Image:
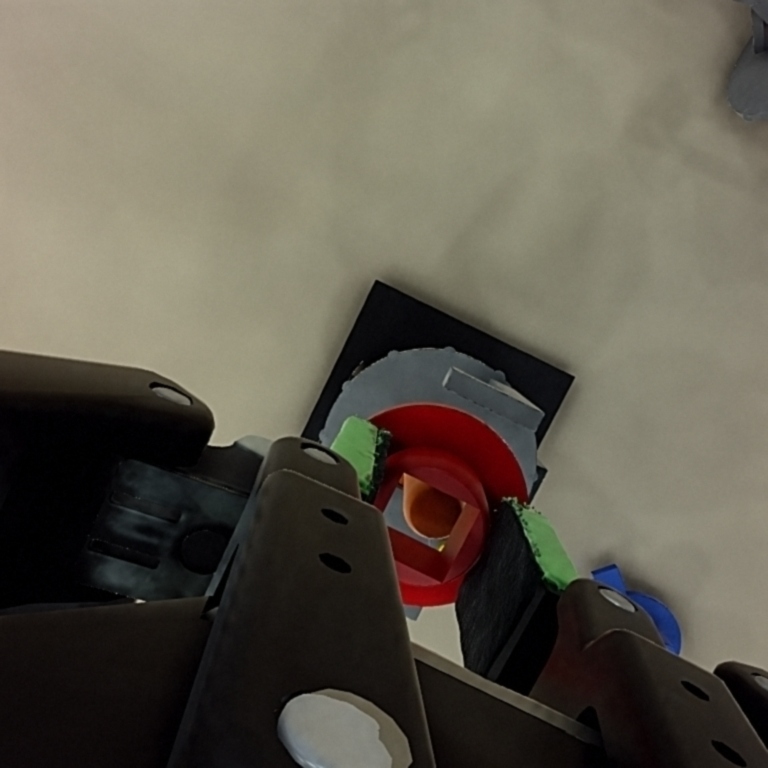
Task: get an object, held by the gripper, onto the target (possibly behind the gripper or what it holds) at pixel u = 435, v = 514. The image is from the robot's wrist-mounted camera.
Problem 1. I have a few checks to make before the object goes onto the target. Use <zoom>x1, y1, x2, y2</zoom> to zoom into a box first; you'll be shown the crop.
<zoom>270, 320, 600, 650</zoom>
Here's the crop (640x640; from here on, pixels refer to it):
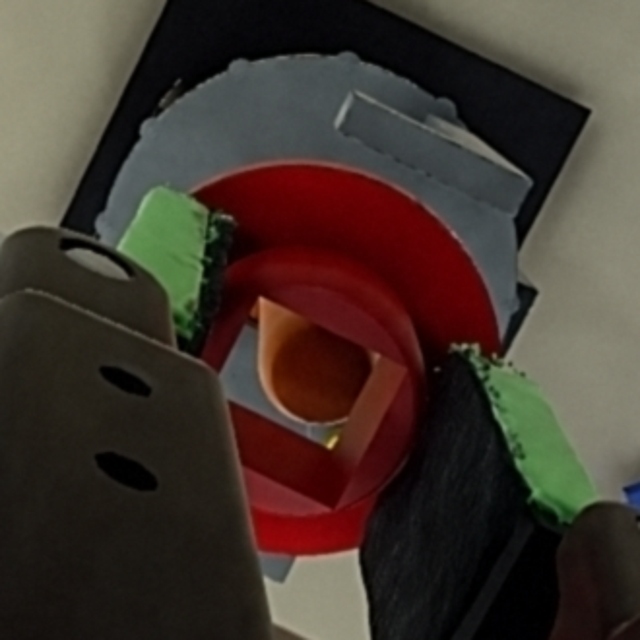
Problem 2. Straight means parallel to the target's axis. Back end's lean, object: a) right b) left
b
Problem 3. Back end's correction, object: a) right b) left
a
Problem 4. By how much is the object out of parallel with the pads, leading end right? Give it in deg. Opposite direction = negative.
0
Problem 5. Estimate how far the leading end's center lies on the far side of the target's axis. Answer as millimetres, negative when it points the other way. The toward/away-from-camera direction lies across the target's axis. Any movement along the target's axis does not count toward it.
-6.1
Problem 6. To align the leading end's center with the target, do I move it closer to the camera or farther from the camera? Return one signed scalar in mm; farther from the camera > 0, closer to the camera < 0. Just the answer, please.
6.1
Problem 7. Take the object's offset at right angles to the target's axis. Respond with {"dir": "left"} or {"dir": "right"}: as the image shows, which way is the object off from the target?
{"dir": "left"}
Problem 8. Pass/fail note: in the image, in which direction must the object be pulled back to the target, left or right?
Right
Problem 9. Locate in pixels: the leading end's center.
[298, 353]
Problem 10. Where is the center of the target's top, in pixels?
[320, 376]
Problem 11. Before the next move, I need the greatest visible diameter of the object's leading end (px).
393 px
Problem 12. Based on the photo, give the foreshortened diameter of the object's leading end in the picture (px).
378 px
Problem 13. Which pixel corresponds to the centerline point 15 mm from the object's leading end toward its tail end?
[297, 400]
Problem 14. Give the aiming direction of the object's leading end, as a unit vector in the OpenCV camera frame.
[0.06, -0.12, 0.99]
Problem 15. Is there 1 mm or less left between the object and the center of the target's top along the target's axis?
no
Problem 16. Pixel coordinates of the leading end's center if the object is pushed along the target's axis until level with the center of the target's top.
[295, 324]
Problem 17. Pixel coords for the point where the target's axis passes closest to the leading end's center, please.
[325, 408]
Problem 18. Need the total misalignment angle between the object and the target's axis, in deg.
2 deg
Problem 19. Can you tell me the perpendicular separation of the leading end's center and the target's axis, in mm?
6.5 mm
